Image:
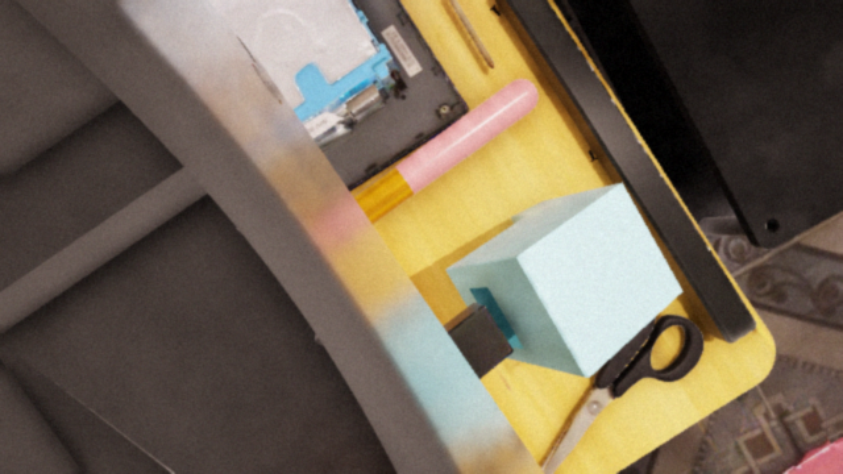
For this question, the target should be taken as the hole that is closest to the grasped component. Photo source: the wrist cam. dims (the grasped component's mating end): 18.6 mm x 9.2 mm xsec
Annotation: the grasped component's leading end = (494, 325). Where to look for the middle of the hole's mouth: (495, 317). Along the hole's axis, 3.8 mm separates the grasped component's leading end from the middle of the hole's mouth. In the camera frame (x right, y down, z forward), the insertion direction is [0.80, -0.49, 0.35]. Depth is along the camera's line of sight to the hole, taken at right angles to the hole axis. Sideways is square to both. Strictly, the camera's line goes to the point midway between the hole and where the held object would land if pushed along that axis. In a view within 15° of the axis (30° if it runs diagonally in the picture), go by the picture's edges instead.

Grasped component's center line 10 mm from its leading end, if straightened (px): (471, 343)
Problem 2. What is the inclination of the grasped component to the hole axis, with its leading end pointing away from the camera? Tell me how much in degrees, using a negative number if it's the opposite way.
-11
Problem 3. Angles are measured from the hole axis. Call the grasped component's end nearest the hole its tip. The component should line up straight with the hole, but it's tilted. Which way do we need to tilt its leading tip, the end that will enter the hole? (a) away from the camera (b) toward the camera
a
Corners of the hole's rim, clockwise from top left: (468, 288), (487, 287), (524, 349), (502, 345)
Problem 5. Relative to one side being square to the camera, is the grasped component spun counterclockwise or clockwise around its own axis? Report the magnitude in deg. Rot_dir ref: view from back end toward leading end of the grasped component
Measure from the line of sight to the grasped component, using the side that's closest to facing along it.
Clockwise, 20°
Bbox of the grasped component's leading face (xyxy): [475, 301, 515, 351]
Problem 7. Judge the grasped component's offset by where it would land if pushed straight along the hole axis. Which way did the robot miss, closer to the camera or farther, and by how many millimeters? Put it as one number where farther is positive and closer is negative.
-4.6 mm
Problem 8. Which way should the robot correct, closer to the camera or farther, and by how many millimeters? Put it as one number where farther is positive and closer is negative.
+4.6 mm
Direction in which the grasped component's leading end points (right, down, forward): [0.81, -0.56, 0.18]
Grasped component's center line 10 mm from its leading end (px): (470, 344)
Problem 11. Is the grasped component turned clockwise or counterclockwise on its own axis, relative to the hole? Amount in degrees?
Clockwise, 1°
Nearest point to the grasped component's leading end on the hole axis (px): (487, 323)
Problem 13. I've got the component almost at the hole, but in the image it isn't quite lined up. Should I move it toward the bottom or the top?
top
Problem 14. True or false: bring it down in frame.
False
